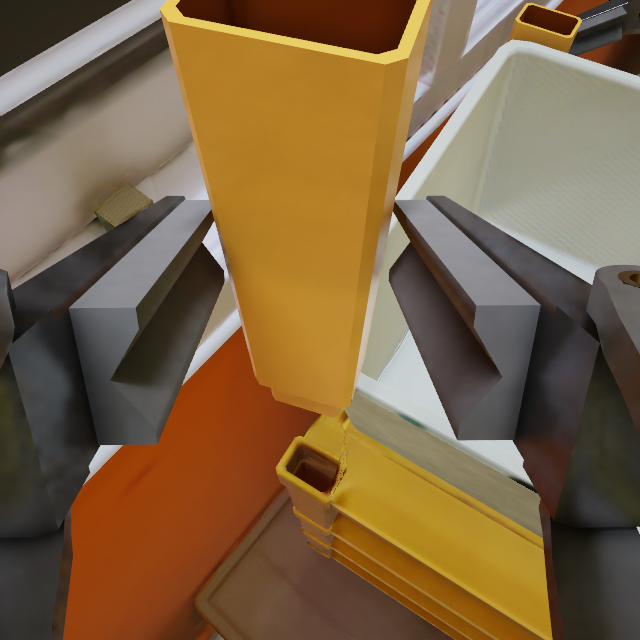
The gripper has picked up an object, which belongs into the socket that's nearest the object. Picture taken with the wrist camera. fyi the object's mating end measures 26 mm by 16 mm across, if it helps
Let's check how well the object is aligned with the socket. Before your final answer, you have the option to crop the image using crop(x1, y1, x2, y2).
crop(120, 200, 440, 520)
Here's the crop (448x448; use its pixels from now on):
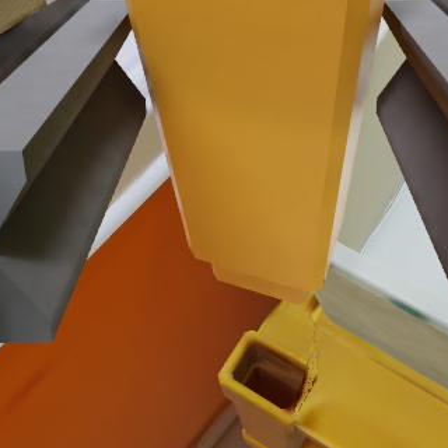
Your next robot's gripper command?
Turn the object 14° clockwise, as seen from its top. Move the object 3 mm left and 4 mm down in the image. Then push it straight in.
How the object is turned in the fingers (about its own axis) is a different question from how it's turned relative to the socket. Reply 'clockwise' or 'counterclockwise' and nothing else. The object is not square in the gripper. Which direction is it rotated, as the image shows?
clockwise
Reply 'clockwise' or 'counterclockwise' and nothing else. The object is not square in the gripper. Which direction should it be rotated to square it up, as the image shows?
counterclockwise
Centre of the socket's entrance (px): (268, 375)
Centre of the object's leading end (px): (267, 265)
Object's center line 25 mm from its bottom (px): (266, 225)
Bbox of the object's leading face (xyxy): [211, 226, 321, 306]
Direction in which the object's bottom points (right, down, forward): [-0.01, 0.50, 0.87]
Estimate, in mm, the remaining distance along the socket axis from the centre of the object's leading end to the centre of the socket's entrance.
Can't tell exactly when looking along the axis: roughly 114 to 145 mm. A side view would settle it.
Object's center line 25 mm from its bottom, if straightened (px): (263, 228)
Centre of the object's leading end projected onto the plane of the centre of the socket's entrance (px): (275, 366)
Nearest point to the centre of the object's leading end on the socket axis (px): (255, 278)
